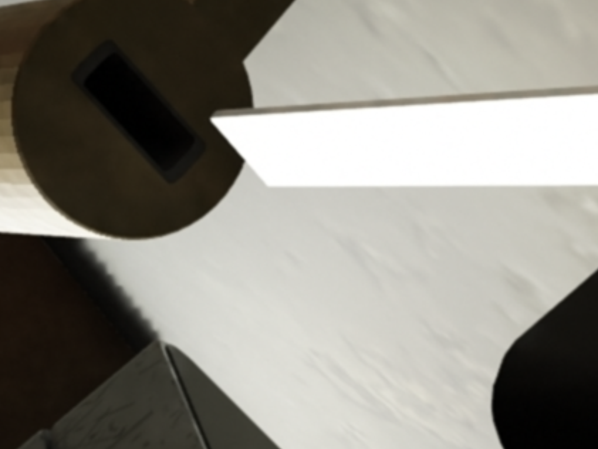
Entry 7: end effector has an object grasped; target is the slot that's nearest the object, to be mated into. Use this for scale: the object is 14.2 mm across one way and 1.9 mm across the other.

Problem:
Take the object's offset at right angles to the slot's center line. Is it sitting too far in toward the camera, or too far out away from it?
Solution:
Too far out away from it
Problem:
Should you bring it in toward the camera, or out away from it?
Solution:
In toward the camera
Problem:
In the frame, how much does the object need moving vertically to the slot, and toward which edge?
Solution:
6.0 mm, toward the top edge
